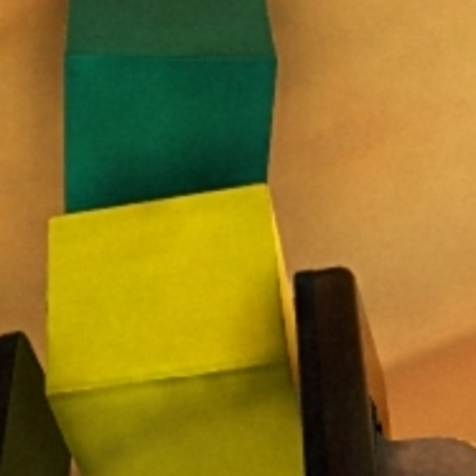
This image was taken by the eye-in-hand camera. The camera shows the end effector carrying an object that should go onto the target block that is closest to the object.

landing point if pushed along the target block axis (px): (173, 212)
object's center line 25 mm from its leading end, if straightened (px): (183, 392)
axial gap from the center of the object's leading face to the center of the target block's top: 13.1 mm
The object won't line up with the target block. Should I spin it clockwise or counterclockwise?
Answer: Spin it 13° clockwise.
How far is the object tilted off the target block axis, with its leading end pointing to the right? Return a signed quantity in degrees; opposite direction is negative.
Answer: 0
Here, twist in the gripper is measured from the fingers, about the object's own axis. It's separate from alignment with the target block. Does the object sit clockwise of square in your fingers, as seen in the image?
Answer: Yes
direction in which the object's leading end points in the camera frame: [-0.01, -0.71, 0.71]
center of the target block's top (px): (167, 147)
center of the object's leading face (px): (176, 267)
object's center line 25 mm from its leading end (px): (185, 420)
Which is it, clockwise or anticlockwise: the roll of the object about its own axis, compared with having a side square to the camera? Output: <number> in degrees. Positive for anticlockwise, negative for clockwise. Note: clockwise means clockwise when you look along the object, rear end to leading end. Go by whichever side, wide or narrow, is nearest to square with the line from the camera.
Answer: +8
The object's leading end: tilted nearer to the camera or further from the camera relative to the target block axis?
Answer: nearer
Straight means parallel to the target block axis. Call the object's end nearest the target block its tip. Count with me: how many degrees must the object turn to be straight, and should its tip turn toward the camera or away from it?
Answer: 12 degrees, away from the camera.
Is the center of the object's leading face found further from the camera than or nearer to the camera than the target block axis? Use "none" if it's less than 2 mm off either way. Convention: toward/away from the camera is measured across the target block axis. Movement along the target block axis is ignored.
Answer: further
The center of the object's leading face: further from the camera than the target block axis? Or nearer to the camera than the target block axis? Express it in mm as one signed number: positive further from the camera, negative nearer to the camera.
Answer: +11.4
